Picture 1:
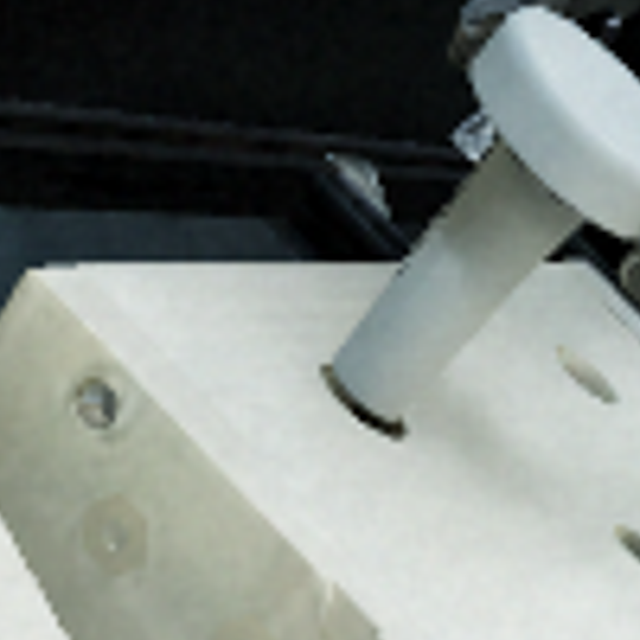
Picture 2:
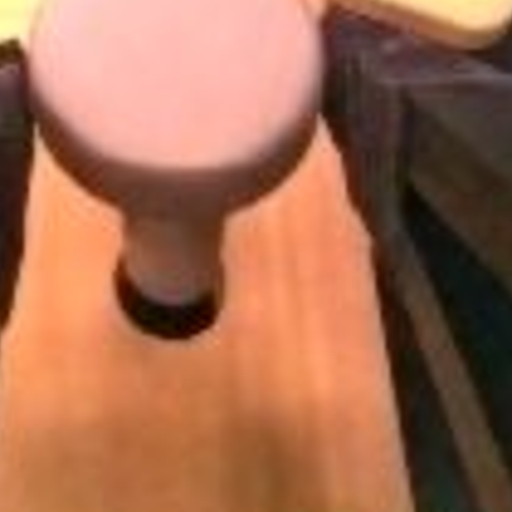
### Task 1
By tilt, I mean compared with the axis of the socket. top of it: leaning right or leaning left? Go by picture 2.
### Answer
left
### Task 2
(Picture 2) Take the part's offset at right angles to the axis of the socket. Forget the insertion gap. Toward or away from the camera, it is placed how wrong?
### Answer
Too far away from the camera
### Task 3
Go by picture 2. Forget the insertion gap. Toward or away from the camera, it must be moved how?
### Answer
Toward the camera
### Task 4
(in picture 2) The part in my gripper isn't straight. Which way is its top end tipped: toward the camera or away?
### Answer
Away from the camera.
